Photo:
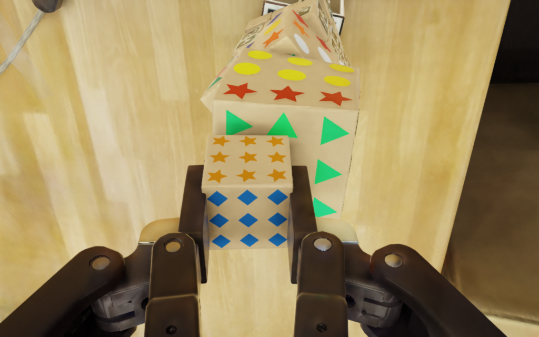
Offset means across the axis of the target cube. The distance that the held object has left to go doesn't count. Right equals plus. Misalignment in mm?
-12.0 mm
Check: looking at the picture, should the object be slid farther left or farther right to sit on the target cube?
Farther right
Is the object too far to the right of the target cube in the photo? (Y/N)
N
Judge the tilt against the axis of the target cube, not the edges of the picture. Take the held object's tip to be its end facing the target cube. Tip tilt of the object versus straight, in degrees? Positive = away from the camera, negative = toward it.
-3°
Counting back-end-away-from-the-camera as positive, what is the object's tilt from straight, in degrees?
3 degrees
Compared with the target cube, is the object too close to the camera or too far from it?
Too close
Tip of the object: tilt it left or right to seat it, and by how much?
Right by 10°
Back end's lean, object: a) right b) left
a
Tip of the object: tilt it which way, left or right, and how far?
10° to the right
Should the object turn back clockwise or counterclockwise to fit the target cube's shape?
clockwise
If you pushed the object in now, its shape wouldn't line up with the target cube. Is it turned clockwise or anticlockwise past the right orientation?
It's turned anticlockwise past it.
